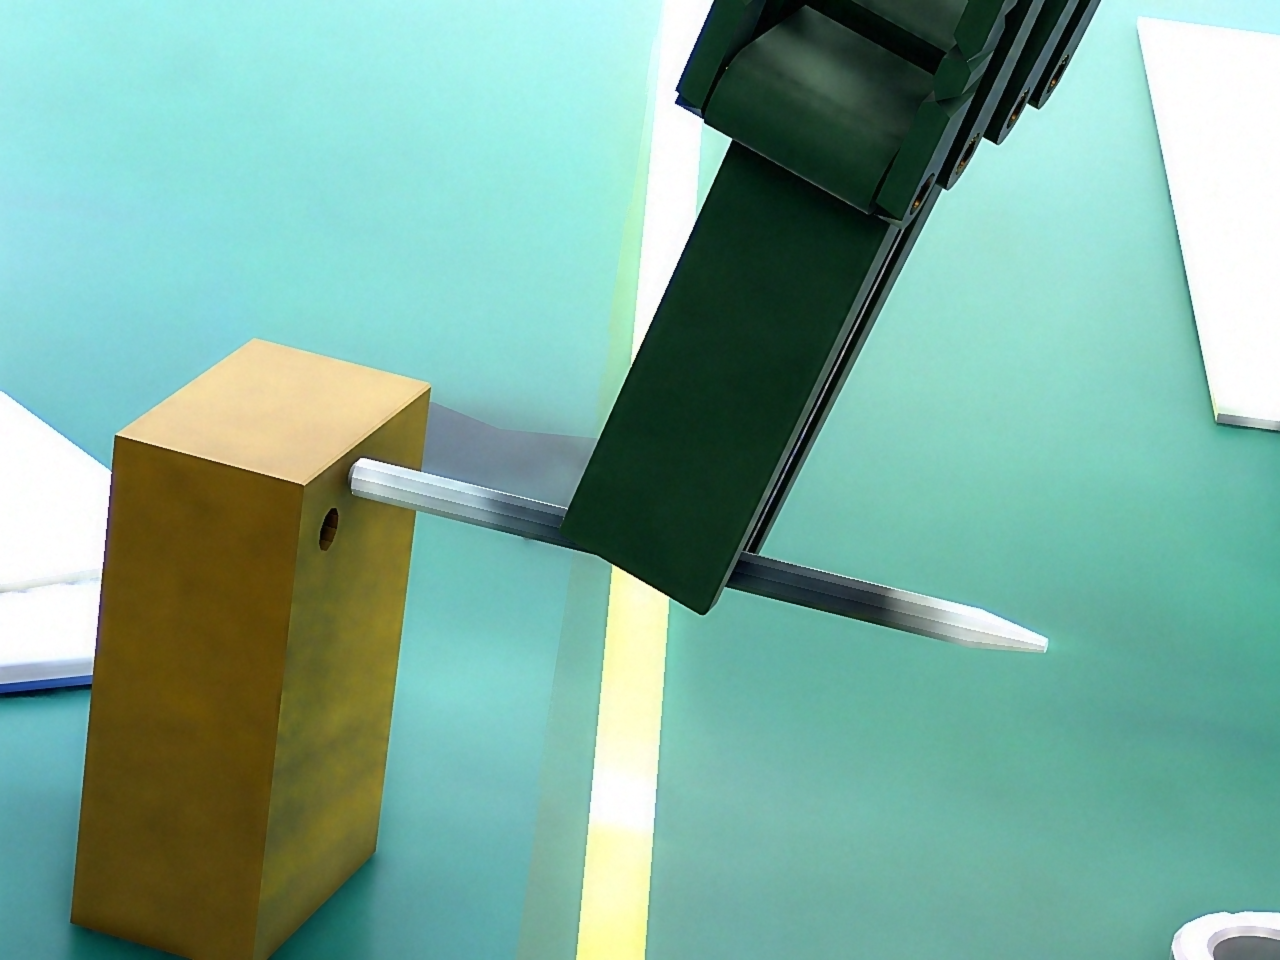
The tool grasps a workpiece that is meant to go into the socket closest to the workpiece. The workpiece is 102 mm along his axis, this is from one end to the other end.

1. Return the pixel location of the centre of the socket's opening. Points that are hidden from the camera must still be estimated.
[328, 529]

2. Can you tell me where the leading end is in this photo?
[352, 475]

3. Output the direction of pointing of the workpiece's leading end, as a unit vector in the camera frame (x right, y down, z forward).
[-0.93, -0.23, 0.29]

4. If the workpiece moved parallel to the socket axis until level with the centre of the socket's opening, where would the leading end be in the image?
[347, 473]

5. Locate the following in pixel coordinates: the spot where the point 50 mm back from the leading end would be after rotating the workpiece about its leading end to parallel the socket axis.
[684, 562]

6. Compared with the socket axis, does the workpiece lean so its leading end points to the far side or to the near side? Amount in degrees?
far side, 1 degree

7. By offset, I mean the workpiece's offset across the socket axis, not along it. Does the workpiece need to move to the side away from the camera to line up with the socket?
No

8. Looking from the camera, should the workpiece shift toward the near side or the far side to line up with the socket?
Near side

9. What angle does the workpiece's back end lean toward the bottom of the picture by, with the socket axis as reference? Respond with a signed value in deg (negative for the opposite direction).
-1
